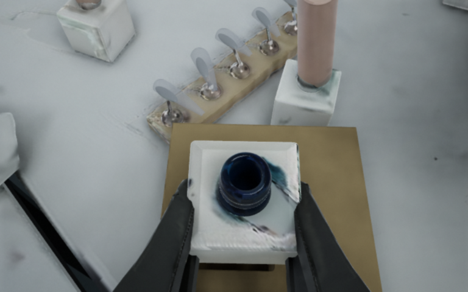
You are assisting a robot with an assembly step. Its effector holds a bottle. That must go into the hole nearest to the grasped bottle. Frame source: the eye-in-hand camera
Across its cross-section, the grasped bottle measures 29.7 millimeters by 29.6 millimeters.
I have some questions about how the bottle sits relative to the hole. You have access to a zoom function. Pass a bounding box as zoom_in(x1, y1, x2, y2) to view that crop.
zoom_in(140, 72, 360, 292)
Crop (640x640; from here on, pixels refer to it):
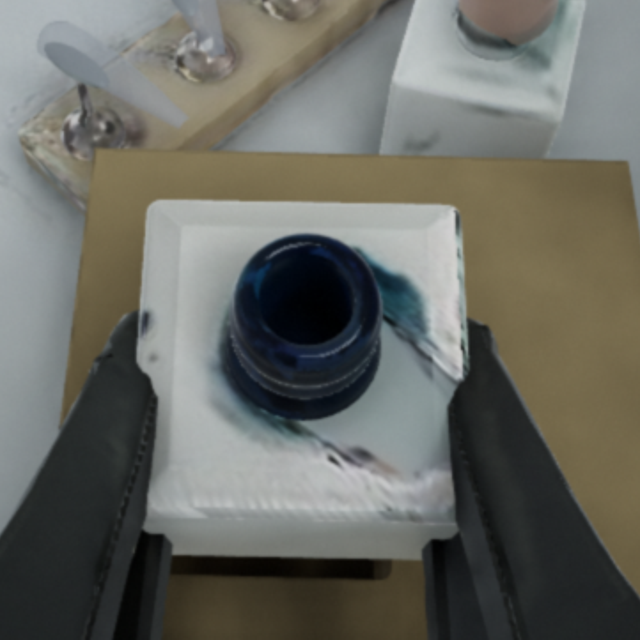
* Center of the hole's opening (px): (268, 454)
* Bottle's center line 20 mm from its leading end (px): (300, 371)
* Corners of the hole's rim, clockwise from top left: (156, 341), (385, 347), (392, 580), (137, 573)
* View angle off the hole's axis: 18°
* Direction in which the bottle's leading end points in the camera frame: [0.00, 0.40, 0.91]
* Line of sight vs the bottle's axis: 14°
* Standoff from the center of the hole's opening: 21.6 mm
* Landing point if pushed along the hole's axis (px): (292, 478)
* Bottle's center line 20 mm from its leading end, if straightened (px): (302, 349)

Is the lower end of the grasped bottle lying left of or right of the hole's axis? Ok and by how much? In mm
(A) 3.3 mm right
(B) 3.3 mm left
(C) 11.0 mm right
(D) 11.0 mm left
A

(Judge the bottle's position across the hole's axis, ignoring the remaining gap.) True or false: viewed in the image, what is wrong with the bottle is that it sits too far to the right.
True

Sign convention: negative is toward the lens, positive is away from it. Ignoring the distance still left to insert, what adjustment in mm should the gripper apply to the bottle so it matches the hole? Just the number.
3.1

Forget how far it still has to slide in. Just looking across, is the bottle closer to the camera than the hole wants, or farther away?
closer

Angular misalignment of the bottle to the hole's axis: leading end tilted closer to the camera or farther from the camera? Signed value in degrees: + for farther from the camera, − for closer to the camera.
6

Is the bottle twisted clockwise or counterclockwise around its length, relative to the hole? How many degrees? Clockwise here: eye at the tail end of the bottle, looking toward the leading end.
0°
